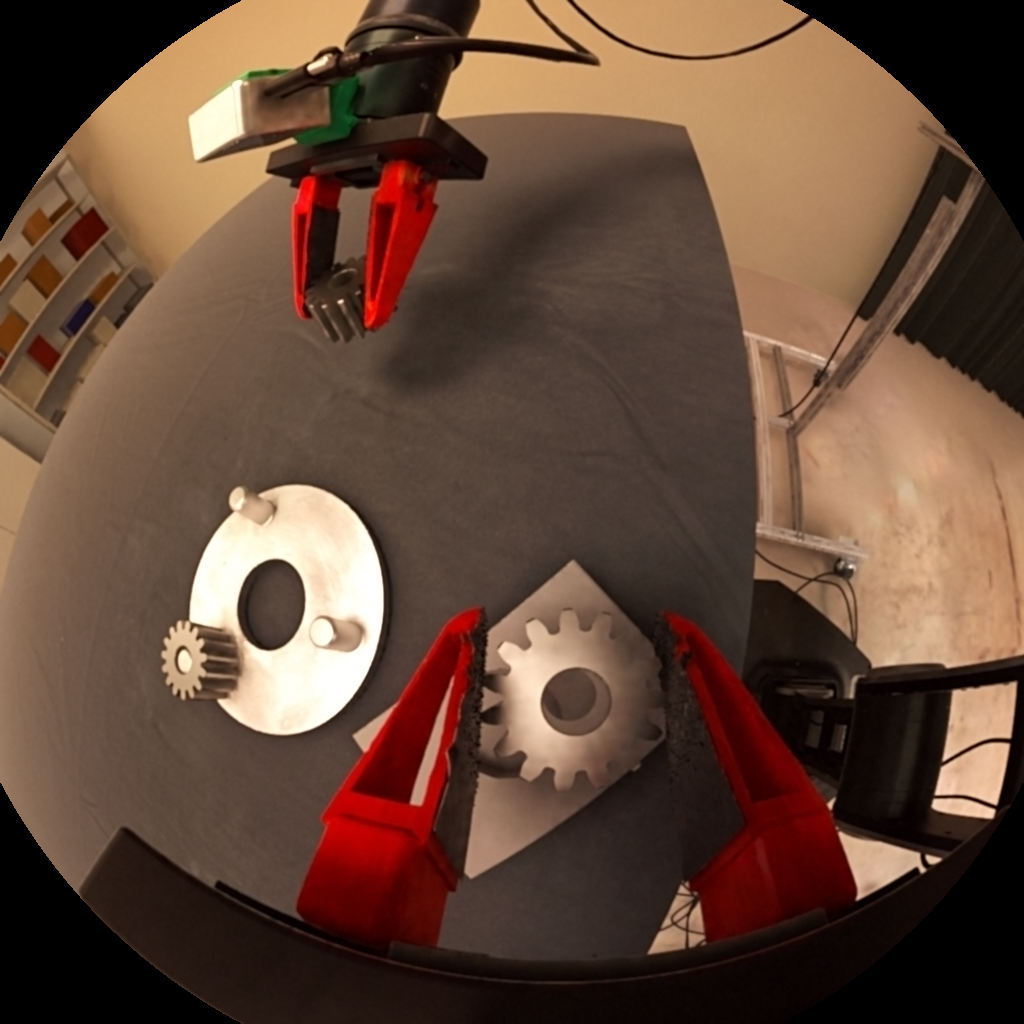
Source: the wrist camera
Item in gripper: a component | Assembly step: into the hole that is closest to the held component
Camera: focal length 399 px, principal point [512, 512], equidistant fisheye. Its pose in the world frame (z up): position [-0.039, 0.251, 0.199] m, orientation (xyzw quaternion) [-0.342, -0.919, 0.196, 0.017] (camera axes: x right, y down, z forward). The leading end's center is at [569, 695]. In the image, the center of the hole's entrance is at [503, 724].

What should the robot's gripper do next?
Move the component 24 mm left and 15 mm down in the image. Then push it straight in.

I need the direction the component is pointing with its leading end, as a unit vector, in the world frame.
[0.02, 0.00, -1.00]

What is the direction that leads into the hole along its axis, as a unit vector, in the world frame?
[0.00, 0.00, -1.00]

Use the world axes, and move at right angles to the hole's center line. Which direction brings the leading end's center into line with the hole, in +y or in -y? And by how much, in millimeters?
-y, 4 mm
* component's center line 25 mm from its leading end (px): [575, 701]
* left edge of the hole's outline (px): [446, 722]
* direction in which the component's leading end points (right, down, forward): [0.09, 0.39, 0.92]
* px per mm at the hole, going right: 2.6

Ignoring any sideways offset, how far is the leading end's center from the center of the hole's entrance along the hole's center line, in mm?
Unclear when looking along the axis: about 39 to 56 mm. A look from the side would settle it.
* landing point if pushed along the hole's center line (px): [565, 687]
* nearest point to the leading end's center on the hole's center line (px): [485, 745]
